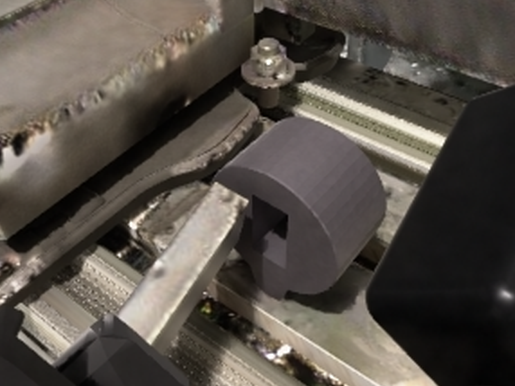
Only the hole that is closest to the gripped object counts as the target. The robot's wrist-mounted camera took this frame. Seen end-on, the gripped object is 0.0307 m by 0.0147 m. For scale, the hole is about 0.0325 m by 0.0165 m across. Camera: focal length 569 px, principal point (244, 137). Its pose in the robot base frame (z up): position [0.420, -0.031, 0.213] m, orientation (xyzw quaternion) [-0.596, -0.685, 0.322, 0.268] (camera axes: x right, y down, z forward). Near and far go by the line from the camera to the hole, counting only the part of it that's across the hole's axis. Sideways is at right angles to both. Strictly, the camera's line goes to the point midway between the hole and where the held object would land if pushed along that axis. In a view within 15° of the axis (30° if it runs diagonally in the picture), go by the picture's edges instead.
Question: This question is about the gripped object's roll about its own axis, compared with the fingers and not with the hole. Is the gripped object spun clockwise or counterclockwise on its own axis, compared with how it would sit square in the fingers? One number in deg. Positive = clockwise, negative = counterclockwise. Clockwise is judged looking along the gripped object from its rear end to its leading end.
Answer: -30
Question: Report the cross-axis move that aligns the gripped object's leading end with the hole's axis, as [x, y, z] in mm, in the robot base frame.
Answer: [7.5, 12.9, -7.5]
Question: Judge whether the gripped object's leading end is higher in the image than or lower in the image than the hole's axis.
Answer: higher
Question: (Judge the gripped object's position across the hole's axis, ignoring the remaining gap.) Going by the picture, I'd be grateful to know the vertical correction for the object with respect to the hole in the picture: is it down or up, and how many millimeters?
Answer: Down, 16.7 mm
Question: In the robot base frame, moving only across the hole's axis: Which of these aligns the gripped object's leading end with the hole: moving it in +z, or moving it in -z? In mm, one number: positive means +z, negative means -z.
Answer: -7.5
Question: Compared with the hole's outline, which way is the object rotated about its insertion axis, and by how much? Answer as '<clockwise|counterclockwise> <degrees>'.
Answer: clockwise 14
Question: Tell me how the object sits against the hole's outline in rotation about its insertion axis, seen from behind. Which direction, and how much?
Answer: Clockwise, 14 degrees
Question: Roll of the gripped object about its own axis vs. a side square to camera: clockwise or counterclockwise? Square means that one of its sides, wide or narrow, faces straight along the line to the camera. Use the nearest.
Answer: counterclockwise
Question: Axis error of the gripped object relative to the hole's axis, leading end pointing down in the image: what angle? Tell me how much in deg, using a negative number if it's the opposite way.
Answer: -11
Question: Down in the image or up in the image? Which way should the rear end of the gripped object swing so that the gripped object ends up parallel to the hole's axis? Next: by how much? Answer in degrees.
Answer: 11° up
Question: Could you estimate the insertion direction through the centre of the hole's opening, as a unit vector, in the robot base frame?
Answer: [-0.86, 0.50, 0.00]
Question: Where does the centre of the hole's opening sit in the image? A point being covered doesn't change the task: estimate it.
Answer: (269, 232)
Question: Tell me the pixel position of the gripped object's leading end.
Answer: (227, 212)
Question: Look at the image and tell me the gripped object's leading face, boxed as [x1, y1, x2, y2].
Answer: [207, 180, 250, 240]
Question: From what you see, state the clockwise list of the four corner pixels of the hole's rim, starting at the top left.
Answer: (252, 194), (288, 214), (285, 269), (252, 248)
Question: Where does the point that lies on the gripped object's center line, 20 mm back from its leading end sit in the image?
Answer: (199, 252)
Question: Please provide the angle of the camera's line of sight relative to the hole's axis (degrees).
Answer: 59
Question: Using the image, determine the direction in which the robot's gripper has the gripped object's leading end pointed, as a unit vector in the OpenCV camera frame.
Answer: [0.49, -0.64, 0.59]
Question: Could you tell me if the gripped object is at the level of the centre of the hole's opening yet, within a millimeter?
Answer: no
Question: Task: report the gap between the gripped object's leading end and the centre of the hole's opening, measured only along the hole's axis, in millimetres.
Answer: 6.7
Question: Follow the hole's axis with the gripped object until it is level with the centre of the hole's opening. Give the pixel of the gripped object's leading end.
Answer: (238, 201)
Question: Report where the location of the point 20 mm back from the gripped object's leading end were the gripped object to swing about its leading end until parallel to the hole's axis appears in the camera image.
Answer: (192, 244)
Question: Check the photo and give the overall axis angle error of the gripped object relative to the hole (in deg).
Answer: 11
